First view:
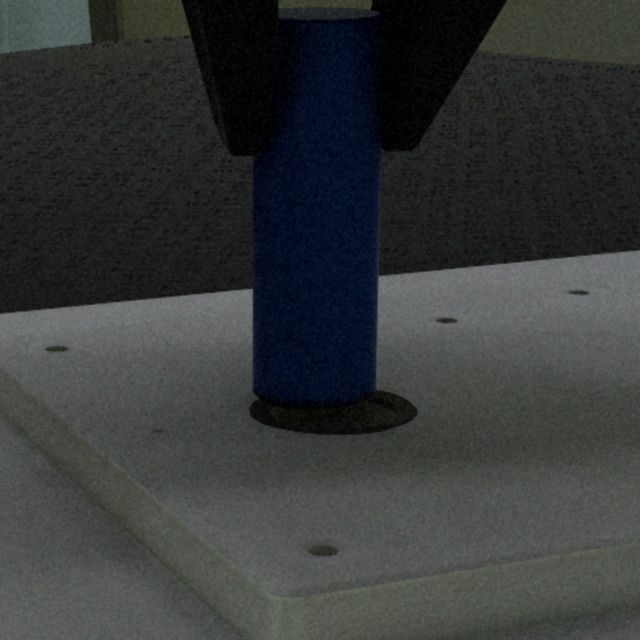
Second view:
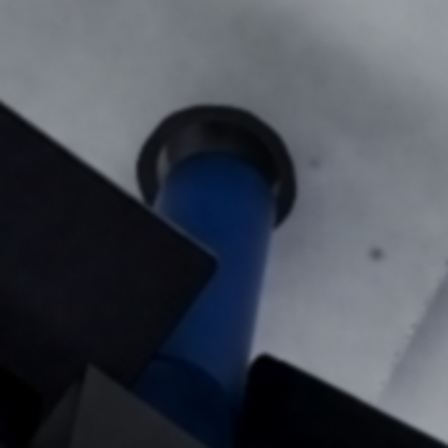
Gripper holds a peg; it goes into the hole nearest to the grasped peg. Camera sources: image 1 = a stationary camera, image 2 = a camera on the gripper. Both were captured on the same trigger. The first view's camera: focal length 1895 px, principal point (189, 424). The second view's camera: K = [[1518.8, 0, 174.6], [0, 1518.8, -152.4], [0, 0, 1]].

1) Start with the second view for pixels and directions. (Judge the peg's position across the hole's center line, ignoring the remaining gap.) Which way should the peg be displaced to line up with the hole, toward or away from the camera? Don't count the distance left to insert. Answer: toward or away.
toward
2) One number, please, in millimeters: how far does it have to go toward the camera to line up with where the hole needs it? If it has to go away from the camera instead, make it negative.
+2.9 mm
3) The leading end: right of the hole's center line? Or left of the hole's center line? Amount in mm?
Right, 1.0 mm
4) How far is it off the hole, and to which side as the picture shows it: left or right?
1.0 mm to the right
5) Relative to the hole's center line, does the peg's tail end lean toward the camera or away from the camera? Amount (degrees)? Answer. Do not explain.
Toward, 0.7 degrees
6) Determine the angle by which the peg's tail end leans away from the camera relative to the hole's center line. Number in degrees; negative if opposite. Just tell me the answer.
-0.7
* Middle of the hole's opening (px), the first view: (332, 409)
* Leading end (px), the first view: (314, 393)
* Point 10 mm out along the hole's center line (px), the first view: (333, 335)
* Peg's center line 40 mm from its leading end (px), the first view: (317, 87)
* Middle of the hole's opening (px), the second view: (217, 177)
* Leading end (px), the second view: (217, 203)
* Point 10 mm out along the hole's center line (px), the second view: (207, 212)
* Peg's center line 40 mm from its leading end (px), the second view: (173, 373)
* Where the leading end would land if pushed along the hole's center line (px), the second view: (219, 197)
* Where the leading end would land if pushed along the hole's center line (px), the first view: (313, 405)
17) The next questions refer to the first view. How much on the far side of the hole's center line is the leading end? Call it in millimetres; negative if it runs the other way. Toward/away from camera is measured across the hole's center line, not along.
1.8
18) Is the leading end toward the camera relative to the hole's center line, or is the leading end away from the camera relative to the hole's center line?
Away
